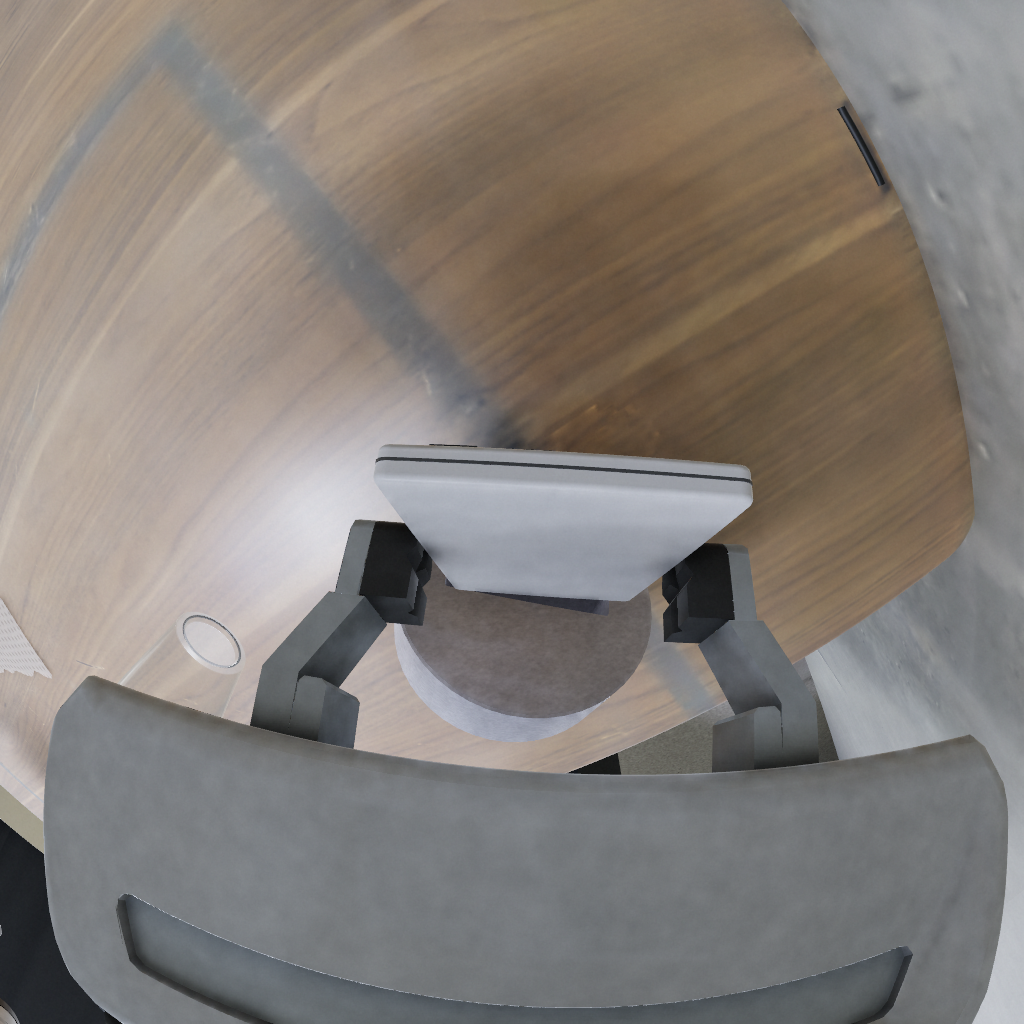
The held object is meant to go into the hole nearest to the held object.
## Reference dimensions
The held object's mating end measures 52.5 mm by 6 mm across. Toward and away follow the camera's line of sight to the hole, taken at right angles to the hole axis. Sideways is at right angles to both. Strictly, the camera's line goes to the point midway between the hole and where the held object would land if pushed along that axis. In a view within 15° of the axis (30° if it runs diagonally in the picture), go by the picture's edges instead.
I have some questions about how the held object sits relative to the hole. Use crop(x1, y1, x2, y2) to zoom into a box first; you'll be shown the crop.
crop(420, 320, 980, 880)
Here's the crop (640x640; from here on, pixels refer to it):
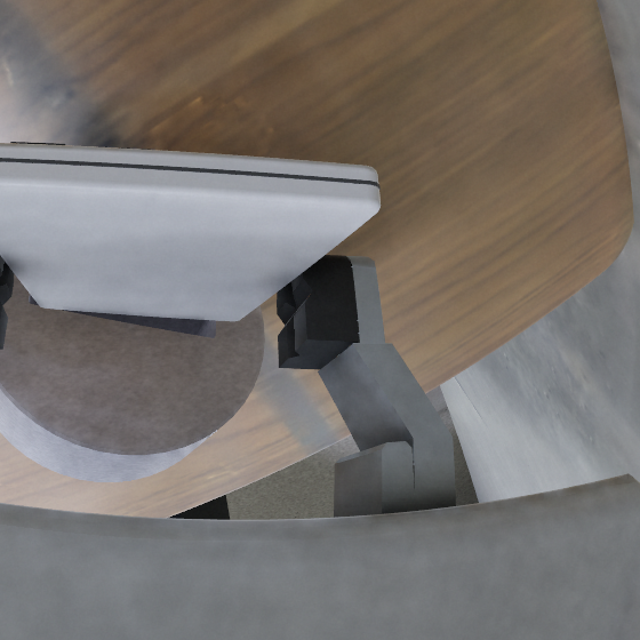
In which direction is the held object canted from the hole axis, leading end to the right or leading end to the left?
Right
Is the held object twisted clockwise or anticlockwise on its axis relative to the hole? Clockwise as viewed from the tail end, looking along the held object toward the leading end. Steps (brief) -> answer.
Across its leading end, its midline runs from (40, 297) to (235, 311)
Matched to the hole, that would run from (41, 292) to (234, 317)
So it's rolled about 3° anticlockwise
So: Anticlockwise
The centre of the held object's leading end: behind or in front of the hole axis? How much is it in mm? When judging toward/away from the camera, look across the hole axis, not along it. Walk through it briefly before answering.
Leading end at (138, 305), hole at (125, 306)
Gap along the axis ≈ 22.0 mm
Pushed straight in, it lands at (119, 343)
Its miss has a component of 36.2 px toward the viewer
Scale that way ≈ 2.9 px/mm
Offset = 36.2 / 2.9 = 12.5 mm
So: In front, 12.5 mm
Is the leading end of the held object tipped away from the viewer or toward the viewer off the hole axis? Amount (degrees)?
Away, 22°
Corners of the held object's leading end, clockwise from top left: (42, 286), (235, 301), (234, 322), (39, 308)
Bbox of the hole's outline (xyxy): [27, 271, 216, 338]
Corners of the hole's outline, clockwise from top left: (34, 271), (215, 307), (216, 338), (27, 303)
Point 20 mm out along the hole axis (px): (142, 269)
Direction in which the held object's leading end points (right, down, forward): [0.00, 0.34, 0.94]
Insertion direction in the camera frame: [-0.20, 0.62, 0.76]
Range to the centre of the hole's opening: 17.2 cm
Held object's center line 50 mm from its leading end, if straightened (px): (203, 172)
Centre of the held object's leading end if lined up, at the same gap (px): (144, 265)
